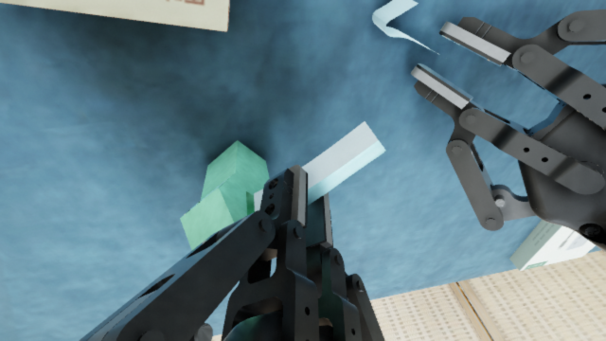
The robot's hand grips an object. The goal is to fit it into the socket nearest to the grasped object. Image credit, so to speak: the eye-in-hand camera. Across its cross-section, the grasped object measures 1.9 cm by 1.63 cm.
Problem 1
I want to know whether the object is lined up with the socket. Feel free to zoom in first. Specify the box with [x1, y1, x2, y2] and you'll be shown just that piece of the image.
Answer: [210, 120, 380, 290]
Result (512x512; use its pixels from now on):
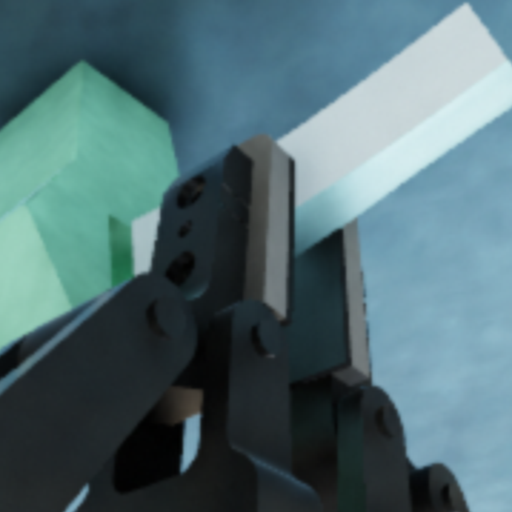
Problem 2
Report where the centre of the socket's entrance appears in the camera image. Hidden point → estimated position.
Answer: (142, 270)
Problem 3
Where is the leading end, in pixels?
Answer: (163, 275)
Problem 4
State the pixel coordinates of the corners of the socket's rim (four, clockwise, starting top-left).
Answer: (108, 213), (169, 250), (178, 327), (112, 293)
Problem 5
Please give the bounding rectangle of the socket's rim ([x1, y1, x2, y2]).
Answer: [108, 213, 178, 327]
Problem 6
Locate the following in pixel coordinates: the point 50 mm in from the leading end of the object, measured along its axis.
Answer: (369, 128)
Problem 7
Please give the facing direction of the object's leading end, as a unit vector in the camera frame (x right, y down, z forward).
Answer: [-0.77, 0.57, 0.29]
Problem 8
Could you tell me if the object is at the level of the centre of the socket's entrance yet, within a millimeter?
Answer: no
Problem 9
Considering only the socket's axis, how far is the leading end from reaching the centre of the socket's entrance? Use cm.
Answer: 0.42 cm
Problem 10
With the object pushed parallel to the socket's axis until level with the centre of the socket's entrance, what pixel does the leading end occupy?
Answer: (147, 286)
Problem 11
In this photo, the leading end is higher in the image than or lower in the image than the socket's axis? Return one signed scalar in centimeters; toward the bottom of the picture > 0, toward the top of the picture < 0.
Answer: +0.32
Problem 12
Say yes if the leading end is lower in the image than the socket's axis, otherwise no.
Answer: yes
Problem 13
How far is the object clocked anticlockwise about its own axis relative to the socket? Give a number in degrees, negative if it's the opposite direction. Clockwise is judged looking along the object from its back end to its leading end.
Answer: -4
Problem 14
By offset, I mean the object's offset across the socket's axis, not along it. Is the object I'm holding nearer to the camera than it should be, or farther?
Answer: It's nearer than it should be.
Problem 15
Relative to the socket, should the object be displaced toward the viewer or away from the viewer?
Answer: Away from the viewer
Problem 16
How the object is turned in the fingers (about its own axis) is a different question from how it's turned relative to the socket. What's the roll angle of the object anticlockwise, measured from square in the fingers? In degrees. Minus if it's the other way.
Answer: +2
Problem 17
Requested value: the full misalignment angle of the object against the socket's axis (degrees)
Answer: 2 degrees
